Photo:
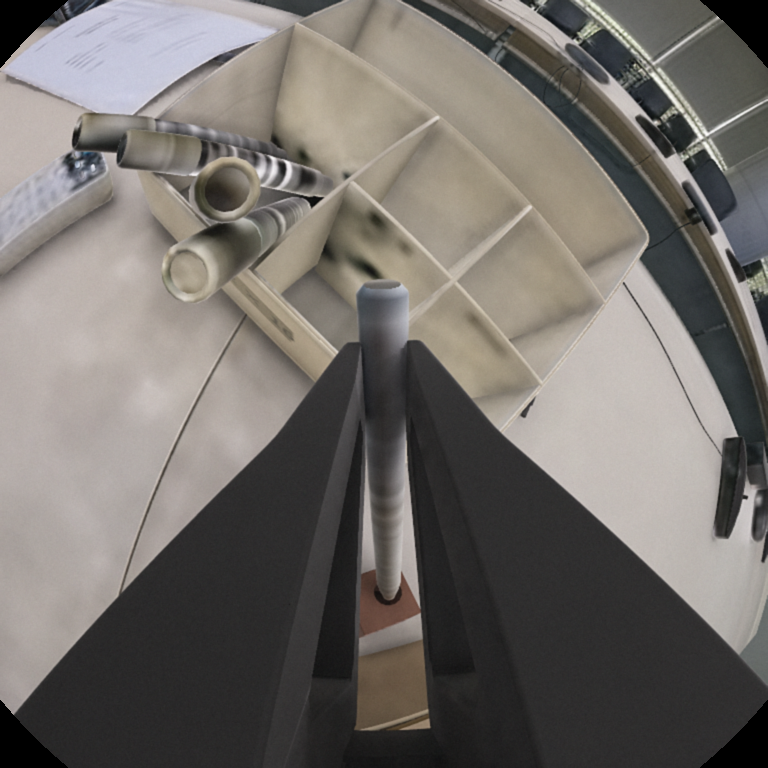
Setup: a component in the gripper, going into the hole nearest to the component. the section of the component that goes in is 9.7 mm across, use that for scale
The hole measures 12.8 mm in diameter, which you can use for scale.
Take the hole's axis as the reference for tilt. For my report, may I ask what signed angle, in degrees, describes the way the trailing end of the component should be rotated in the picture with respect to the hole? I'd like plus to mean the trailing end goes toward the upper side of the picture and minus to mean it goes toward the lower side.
-11°
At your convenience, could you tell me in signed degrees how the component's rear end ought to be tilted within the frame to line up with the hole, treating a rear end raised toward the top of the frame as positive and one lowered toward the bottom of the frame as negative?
-11°
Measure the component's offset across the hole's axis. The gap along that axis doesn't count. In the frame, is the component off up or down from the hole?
down
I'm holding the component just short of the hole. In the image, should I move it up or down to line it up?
up
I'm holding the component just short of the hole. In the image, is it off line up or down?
down
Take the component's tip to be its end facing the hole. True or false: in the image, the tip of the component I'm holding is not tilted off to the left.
True
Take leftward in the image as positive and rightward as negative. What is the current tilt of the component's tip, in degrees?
-10°
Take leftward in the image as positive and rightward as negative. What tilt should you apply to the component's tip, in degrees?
10°
